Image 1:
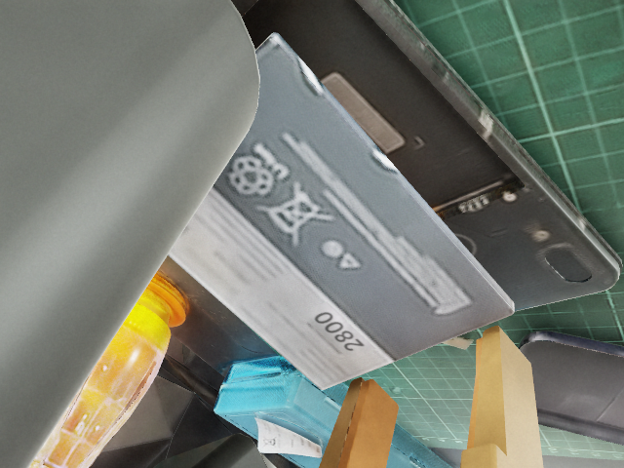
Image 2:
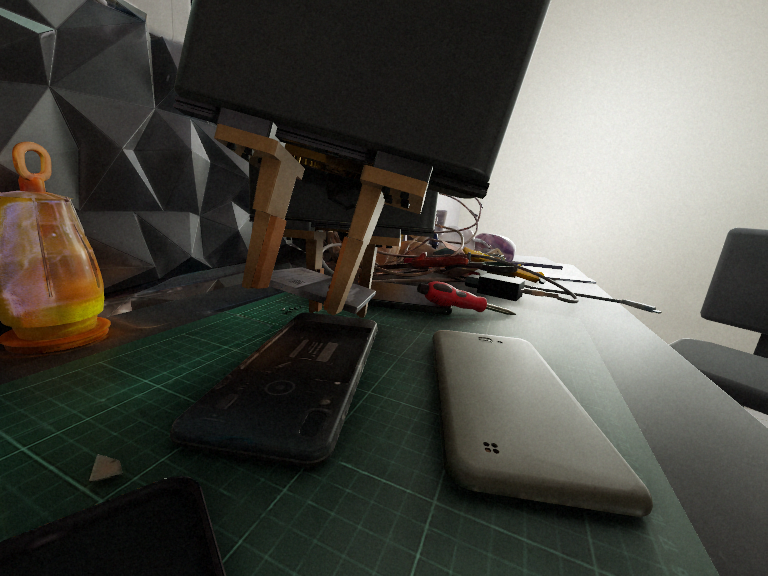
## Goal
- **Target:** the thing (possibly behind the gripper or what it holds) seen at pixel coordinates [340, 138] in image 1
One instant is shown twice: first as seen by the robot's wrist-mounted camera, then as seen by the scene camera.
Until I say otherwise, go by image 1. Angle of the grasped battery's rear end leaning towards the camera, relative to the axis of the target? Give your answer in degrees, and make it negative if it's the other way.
14
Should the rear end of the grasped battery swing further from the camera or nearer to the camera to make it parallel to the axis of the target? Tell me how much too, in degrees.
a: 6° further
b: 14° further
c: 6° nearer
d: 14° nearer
b
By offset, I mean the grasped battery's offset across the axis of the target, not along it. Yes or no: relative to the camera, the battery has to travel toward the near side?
No
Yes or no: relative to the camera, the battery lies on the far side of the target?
No
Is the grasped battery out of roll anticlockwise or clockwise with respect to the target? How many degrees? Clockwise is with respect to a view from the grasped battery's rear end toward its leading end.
1° clockwise
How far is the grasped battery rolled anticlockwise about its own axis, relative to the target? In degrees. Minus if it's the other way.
-1
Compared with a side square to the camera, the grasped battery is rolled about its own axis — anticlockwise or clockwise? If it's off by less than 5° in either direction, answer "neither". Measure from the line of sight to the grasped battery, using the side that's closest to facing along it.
clockwise
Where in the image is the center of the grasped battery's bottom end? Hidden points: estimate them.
(305, 244)
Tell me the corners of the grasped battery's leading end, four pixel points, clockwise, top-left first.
(107, 188), (276, 29), (517, 303), (324, 381)
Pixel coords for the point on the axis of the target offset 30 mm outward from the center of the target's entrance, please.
(309, 221)
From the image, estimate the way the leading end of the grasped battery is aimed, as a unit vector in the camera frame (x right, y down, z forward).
[0.24, -0.60, 0.76]
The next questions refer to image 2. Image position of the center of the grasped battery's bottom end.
(322, 288)
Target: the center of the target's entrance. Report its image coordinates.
(316, 344)
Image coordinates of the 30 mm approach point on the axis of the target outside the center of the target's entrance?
(317, 301)
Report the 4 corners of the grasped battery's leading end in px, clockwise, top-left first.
(247, 279), (300, 271), (375, 295), (355, 314)
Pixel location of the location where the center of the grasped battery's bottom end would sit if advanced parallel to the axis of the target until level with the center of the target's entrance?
(320, 345)
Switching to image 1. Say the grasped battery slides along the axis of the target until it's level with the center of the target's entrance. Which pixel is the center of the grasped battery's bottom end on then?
(346, 132)
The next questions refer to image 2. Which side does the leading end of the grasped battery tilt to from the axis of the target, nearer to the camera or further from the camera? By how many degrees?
4° nearer
